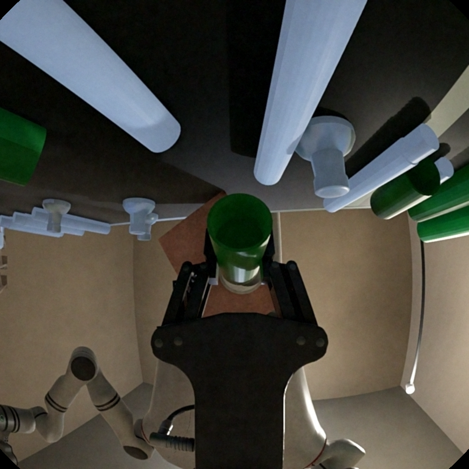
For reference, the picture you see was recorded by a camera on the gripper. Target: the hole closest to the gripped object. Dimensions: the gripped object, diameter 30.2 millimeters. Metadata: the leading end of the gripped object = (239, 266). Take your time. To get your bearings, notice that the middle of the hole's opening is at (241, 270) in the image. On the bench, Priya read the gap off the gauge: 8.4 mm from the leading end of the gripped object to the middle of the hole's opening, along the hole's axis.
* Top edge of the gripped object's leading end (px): (239, 248)
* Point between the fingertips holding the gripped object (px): (239, 236)
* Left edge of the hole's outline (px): (221, 270)

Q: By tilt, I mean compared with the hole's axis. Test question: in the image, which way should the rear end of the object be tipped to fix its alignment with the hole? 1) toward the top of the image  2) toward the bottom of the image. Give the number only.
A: 2

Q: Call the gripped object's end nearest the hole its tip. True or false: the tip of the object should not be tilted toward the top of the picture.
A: False
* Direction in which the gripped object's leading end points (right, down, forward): [0.02, 0.40, 0.92]

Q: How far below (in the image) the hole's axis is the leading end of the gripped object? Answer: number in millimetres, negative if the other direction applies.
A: -3.5

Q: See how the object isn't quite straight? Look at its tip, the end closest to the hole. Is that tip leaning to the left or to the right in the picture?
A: Left

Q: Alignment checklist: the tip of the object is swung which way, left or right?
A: left
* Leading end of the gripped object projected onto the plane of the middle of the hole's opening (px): (241, 266)
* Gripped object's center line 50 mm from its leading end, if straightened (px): (224, 267)
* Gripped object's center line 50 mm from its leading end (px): (239, 243)
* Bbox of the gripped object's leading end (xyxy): [220, 248, 258, 285]
